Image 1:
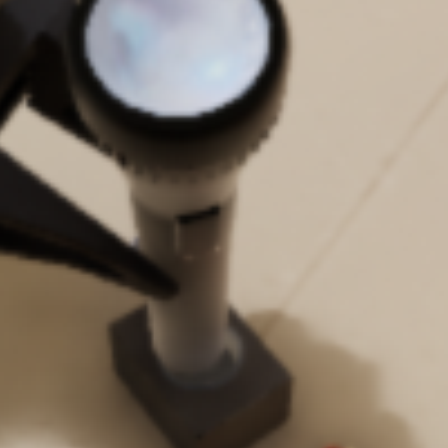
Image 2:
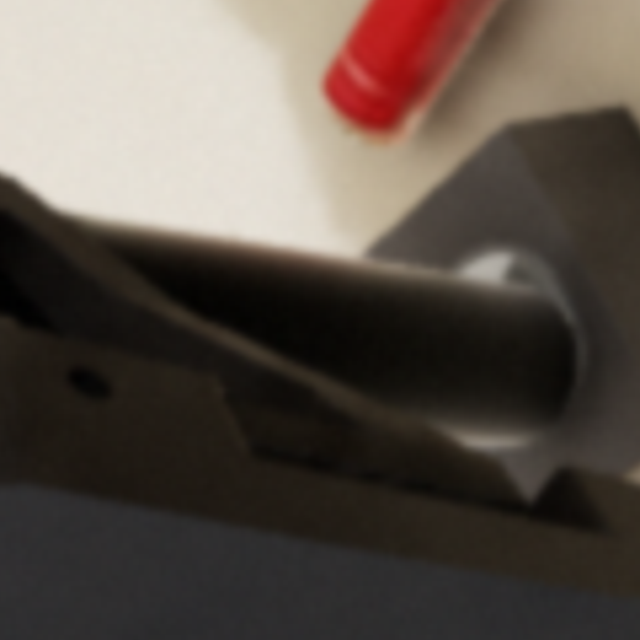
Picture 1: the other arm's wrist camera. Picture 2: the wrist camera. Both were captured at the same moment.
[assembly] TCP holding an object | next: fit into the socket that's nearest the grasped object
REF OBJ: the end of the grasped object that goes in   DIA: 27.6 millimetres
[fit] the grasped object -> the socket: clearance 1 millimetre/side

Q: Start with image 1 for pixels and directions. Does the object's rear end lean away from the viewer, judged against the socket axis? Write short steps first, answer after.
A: Leading end at (189, 339)
50 mm back along its center line: (187, 303)
If it were straight, that would be at (187, 269)
The difference has a component of 31.6 px toward the viewer
At about 2.4 px/mm, that's 31.6 / 2.4 = 13.2 mm
Its rear end leans asin(13.2 / 50) = 15° that way, so its leading end points away from the viewer
So: No
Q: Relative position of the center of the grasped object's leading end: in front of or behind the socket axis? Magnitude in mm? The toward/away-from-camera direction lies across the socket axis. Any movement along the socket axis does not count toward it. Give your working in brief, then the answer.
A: Image 1: leading end at (189, 339), socket at (200, 352)
Image 2: leading end at (513, 365), socket at (507, 338)
Let g be the gap along the axis, d the offset away from image 1's camera, and s the offset to the right in image 1
s ≈ -4.2 mm
In image 1 it looks 4.9 mm out along the axis: 0.49 g + 0.87 d + 0.01 s = 4.9
In image 2 it looks 4.7 mm across the axis (down is positive): 0.94 d - 0.34 s = 4.7
Solving: g = 3.9 mm, d = 3.5 mm
So: Behind, 3.5 mm
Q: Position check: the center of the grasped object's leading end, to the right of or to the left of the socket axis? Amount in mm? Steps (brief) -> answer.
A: Leading end at (189, 339), socket at (200, 352)
Gap along the axis ≈ 3.9 mm
Pushed straight in, it lands at (189, 344)
Its miss has a component of 10.8 px to the left
Scale that way ≈ 2.58 px/mm
Offset = 10.8 / 2.58 = 4.2 mm
So: Left, 4.2 mm
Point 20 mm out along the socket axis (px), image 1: (200, 326)
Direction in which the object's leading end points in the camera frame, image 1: [0.00, 0.46, 0.89]
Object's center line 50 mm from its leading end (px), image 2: (312, 346)
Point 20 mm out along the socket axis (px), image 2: (434, 362)
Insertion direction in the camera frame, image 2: [0.79, -0.16, 0.60]
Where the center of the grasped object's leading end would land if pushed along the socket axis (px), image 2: (526, 360)
